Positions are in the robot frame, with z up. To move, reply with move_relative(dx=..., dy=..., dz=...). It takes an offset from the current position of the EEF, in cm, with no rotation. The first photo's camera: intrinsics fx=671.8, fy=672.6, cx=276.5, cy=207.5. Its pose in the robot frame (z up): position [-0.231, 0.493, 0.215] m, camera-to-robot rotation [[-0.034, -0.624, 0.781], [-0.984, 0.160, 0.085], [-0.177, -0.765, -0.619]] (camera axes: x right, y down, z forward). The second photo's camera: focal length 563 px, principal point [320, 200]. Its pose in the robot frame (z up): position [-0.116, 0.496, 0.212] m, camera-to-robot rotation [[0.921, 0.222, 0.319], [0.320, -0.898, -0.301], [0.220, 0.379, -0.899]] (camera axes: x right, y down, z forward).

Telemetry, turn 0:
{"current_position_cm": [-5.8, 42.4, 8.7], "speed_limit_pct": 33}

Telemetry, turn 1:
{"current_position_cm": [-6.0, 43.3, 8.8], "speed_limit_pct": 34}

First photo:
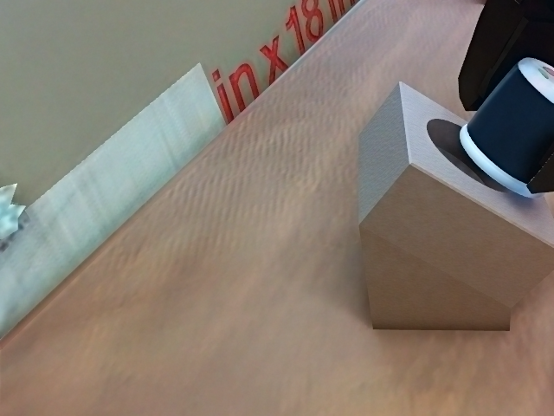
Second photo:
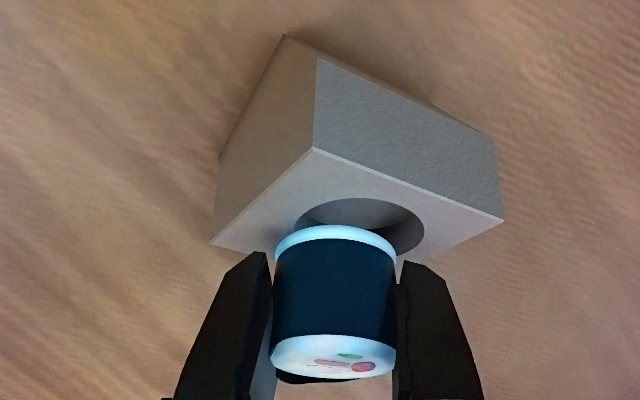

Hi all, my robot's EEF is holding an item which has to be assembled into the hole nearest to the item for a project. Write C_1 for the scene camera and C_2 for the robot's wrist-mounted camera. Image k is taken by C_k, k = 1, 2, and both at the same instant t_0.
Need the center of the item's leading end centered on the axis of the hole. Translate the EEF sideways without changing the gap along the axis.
move_relative(dx=0.3, dy=0.6, dz=0.5)
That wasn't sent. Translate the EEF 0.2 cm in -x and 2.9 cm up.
move_relative(dx=-0.2, dy=0.0, dz=2.9)
